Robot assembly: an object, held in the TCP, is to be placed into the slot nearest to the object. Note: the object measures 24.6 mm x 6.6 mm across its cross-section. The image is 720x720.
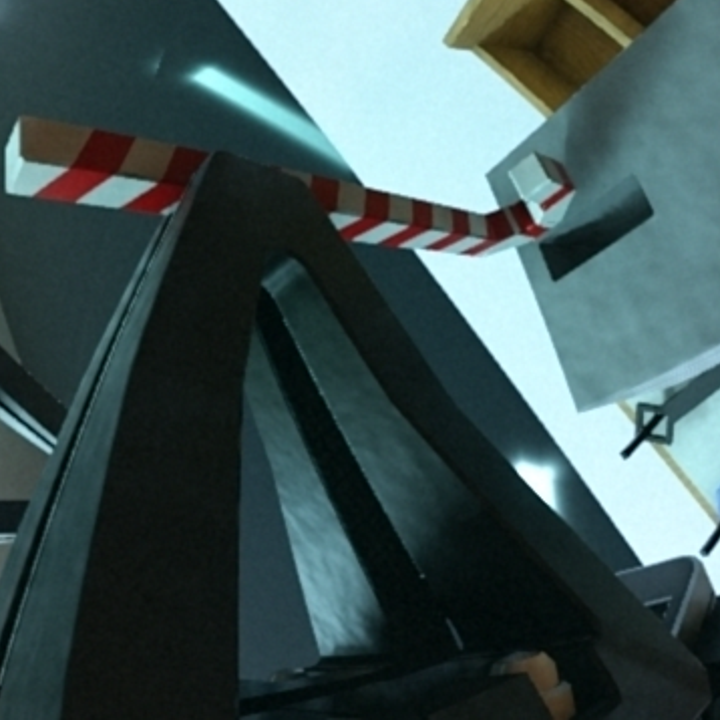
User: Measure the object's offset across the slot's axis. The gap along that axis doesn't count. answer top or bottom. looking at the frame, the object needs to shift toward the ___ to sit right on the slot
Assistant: bottom
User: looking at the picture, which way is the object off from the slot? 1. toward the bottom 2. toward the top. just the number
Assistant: 2
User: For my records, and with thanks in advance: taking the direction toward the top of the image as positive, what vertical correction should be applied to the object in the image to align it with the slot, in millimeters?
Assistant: -1 mm
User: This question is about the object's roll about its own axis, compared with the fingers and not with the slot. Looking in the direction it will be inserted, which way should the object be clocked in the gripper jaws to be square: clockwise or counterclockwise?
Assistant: Clockwise
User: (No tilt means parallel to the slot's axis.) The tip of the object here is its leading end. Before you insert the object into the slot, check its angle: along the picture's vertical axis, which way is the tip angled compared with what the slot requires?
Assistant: Down
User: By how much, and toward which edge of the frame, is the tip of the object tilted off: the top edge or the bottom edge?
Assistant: 4° toward the bottom edge
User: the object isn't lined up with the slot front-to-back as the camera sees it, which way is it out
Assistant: back, away from the camera
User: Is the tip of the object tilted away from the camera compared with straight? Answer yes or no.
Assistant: yes
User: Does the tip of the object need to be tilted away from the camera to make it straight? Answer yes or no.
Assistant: no
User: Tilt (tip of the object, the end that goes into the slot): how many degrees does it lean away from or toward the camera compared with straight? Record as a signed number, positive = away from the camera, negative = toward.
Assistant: 9°
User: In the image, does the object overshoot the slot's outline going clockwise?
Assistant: No.
